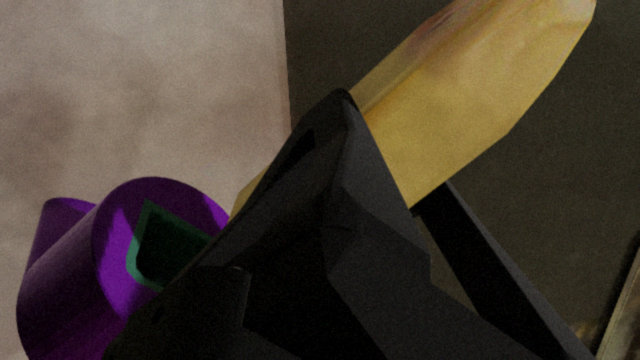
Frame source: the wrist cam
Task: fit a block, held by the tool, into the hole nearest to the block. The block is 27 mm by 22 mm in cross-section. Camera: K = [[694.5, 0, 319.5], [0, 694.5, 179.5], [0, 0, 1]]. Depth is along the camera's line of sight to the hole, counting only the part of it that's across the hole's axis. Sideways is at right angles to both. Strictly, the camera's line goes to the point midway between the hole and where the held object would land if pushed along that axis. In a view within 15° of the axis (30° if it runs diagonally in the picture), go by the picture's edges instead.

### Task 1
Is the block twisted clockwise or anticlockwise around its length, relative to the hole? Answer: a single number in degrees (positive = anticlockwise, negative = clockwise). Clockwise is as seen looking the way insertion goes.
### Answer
-10.1
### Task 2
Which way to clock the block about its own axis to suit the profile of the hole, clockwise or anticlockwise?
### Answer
Anticlockwise
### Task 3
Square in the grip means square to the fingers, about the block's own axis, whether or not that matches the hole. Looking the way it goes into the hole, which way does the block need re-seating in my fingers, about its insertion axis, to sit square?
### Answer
Counterclockwise
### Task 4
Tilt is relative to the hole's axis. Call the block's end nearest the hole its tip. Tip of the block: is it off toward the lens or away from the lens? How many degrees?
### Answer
Toward the lens, 6.0°
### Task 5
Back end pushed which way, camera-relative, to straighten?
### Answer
Toward the camera.
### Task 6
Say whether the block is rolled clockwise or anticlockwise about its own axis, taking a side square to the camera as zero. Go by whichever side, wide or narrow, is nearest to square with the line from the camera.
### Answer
Anticlockwise
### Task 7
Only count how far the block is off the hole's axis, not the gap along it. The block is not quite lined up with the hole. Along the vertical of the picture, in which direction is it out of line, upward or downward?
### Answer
Downward
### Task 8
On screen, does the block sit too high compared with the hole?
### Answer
No
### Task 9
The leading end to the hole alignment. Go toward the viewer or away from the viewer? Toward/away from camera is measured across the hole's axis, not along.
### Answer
Toward
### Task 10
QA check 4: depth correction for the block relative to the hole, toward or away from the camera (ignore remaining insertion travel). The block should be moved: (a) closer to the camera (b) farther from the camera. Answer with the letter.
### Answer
a
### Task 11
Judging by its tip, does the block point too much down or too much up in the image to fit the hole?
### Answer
down
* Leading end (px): (265, 247)
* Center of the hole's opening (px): (182, 260)
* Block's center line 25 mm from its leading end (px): (326, 195)
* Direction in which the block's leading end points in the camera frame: [-0.67, 0.58, 0.47]
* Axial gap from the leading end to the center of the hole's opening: 25.7 mm
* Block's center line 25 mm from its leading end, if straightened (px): (327, 205)
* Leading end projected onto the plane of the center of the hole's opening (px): (210, 284)
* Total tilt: 7.6°
